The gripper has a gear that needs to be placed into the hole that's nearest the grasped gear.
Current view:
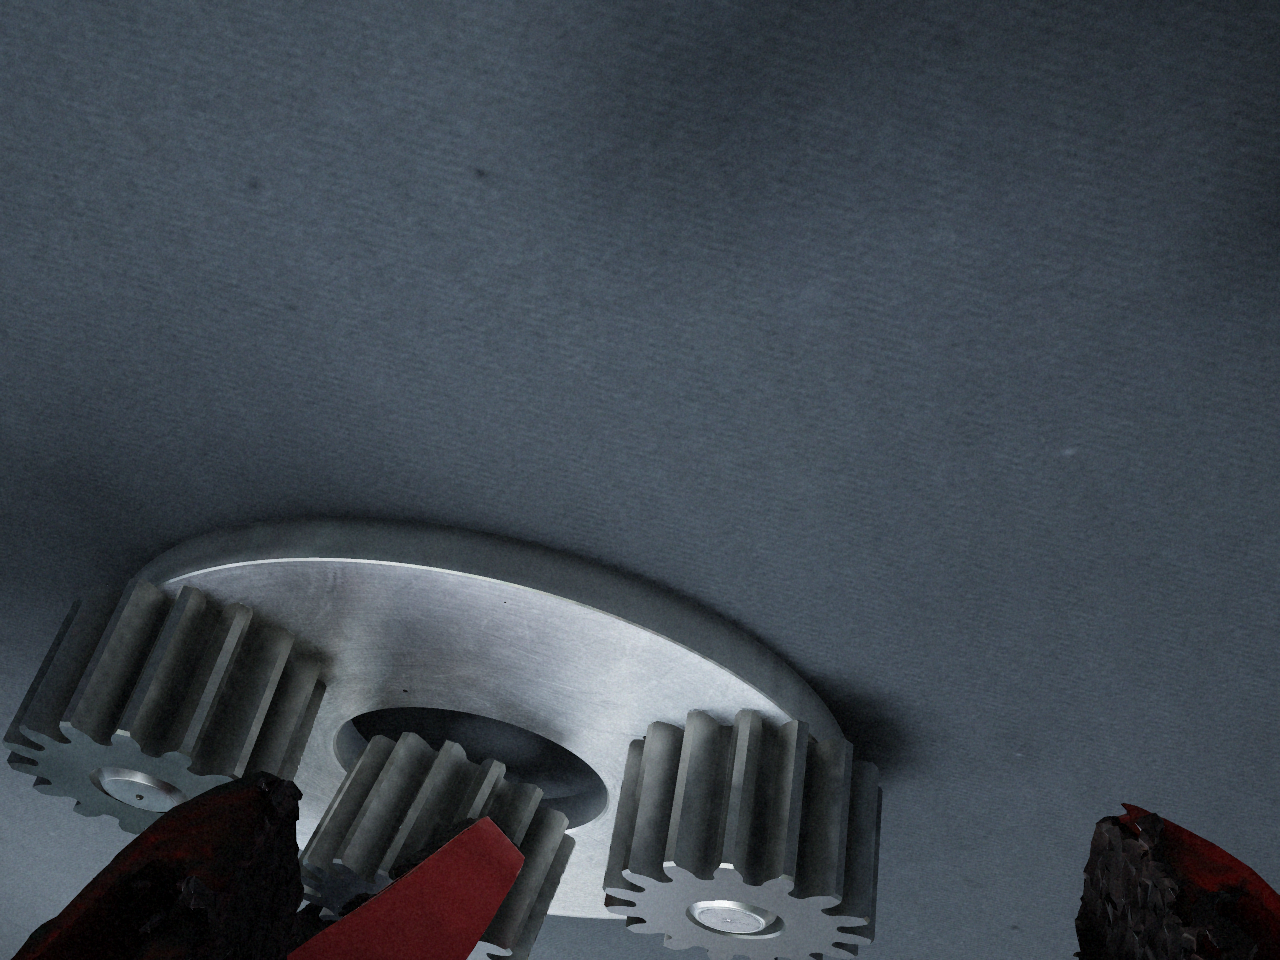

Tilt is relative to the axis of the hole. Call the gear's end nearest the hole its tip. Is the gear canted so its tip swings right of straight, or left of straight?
Right
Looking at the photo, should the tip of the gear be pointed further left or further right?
It should be pointed further left.
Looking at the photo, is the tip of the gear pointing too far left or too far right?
It's pointing too far right.
